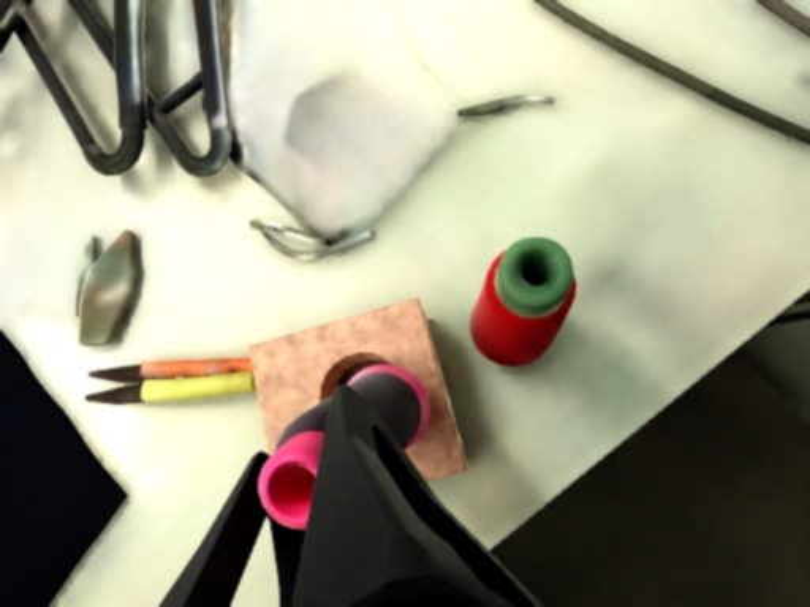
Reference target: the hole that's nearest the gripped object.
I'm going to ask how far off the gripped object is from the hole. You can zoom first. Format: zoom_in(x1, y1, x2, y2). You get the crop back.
zoom_in(190, 190, 540, 540)
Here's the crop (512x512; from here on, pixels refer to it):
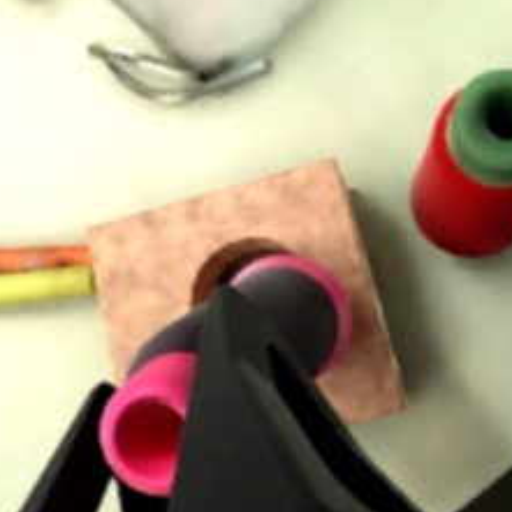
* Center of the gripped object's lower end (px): (286, 318)
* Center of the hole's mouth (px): (252, 298)
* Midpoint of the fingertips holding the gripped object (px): (180, 351)
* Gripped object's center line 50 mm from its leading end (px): (243, 354)
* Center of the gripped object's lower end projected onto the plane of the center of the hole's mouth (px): (293, 320)
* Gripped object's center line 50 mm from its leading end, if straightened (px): (253, 308)
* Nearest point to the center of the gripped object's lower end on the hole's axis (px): (244, 295)
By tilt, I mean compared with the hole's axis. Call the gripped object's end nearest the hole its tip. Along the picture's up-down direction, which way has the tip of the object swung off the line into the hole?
Upward
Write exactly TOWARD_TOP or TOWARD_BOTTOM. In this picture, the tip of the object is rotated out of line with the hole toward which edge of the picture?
TOWARD_TOP
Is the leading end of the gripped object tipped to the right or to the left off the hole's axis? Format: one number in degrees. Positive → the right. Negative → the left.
2.9
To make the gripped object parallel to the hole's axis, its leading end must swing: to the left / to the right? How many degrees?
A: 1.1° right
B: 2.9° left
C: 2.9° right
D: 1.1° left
B
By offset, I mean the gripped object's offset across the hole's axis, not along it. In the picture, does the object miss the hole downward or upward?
It misses downward in the picture.
